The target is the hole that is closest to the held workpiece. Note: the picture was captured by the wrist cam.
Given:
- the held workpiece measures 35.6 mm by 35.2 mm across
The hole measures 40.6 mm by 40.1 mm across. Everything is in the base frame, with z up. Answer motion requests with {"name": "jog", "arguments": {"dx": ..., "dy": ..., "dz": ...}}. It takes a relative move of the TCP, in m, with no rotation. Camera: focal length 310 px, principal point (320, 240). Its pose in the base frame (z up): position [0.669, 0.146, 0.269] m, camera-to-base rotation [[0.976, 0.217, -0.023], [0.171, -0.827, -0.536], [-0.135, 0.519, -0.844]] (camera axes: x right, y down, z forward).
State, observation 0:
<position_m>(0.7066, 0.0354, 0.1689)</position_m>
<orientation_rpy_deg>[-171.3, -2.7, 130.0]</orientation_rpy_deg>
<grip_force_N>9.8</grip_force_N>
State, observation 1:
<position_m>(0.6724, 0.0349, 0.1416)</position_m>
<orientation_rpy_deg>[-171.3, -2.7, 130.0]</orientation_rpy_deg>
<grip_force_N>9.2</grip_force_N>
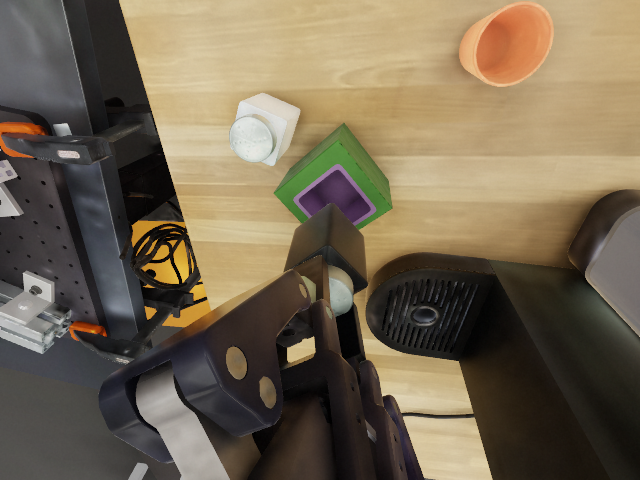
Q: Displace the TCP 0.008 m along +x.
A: {"name": "jog", "arguments": {"dx": 0.0080, "dy": 0.0000, "dz": 0.0000}}
